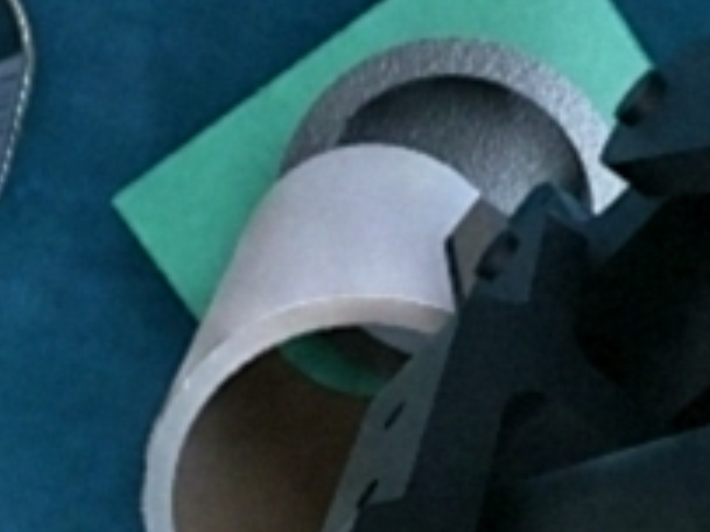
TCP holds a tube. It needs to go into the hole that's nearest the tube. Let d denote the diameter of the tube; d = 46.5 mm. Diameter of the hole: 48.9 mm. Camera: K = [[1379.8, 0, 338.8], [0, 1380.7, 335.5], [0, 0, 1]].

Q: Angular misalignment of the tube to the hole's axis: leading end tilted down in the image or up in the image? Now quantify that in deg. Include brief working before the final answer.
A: Leading end at [373, 282]
50 mm back along its center line: [371, 373]
If it were straight, that would be at [349, 346]
The difference has a component of 26.8 px down in the image
At about 7.31 px/mm, that's 26.8 / 7.31 = 3.7 mm
Its back end leans asin(3.7 / 50) = 4° that way, so its leading end points up in the image
Final answer: 4 degrees up
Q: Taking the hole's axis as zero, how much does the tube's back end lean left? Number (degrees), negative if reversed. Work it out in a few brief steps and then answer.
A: Leading end at [373, 282]
50 mm back along its center line: [371, 373]
If it were straight, that would be at [349, 346]
The difference has a component of 21.5 px right
At about 7.48 px/mm, that's 21.5 / 7.48 = 2.9 mm
Its back end leans asin(2.9 / 50) = 3° that way, so its leading end points left
Final answer: -3
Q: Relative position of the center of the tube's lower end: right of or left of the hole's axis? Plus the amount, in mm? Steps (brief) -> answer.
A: Leading end at [373, 282], hole at [450, 219]
Gap along the axis ≈ 6.2 mm
Pushed straight in, it lands at [375, 276]
Its miss has a component of 73.6 px left
Scale that way ≈ 5.83 px/mm
Offset = 73.6 / 5.83 = 12.6 mm
Final answer: 12.6 mm left
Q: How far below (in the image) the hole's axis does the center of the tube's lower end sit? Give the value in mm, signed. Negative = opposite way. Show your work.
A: Leading end at [373, 282], hole at [450, 219]
Gap along the axis ≈ 6.2 mm
Pushed straight in, it lands at [375, 276]
Its miss has a component of 57.7 px down in the image
Scale that way ≈ 5.78 px/mm
Offset = 57.7 / 5.78 = 10.0 mm
Final answer: 10.0
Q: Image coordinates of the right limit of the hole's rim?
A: [595, 221]
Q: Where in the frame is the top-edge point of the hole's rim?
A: [452, 73]
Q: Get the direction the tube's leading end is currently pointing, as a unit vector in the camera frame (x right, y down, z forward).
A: [0.03, -0.28, 0.96]
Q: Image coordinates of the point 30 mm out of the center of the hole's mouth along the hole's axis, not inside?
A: [448, 244]
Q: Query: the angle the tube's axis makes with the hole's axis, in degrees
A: 5
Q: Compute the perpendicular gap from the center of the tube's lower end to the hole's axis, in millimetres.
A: 16.1
